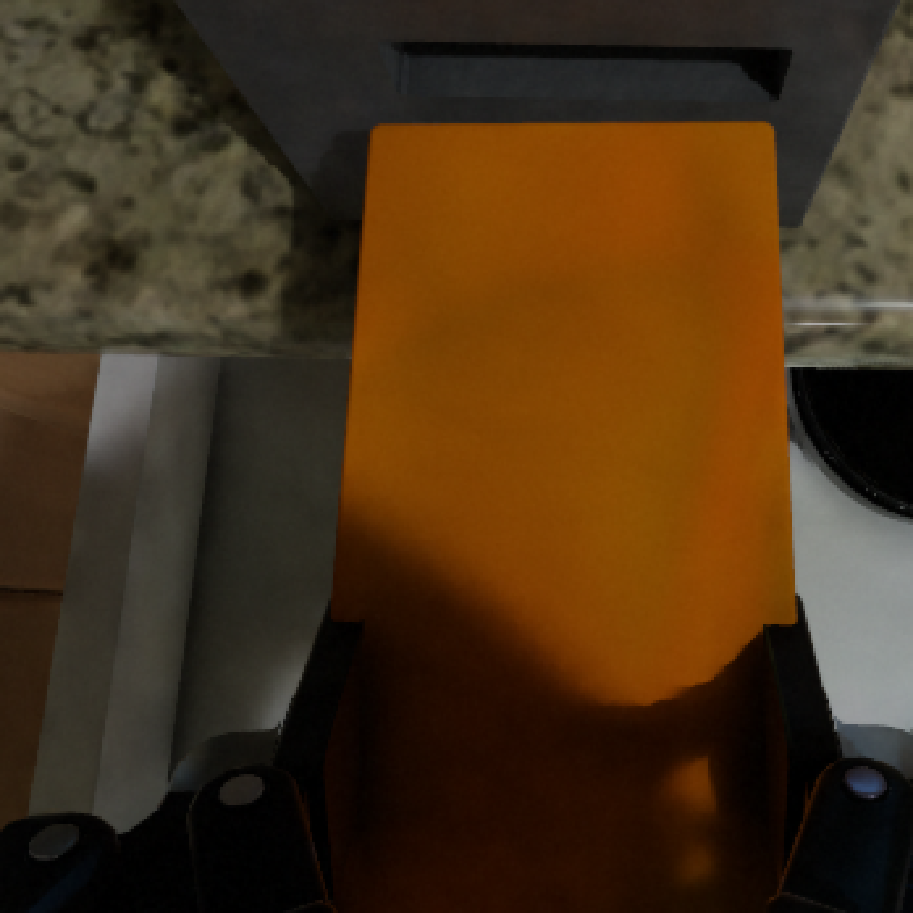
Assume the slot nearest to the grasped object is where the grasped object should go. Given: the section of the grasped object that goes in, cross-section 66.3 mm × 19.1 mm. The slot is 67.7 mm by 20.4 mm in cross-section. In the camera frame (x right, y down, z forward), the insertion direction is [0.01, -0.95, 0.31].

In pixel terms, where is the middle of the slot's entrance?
x=587, y=73

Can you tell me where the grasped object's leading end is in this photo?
x=575, y=140

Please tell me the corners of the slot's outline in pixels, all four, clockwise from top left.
x=374, y=40, x=794, y=48, x=778, y=102, x=398, y=95

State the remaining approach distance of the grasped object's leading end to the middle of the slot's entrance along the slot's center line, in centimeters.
1.08 cm

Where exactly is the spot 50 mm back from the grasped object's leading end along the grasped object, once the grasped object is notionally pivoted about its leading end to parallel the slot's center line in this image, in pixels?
x=565, y=435

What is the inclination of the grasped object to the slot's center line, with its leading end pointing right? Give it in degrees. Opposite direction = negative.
-1

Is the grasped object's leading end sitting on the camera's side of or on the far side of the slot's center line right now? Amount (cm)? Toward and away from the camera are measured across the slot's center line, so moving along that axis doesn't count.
far side, 0.37 cm

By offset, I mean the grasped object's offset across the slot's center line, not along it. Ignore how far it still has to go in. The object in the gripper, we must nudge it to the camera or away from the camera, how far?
To the camera, 3.7 mm.

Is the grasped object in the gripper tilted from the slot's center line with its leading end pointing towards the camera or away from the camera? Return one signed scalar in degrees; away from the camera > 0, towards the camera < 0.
-2
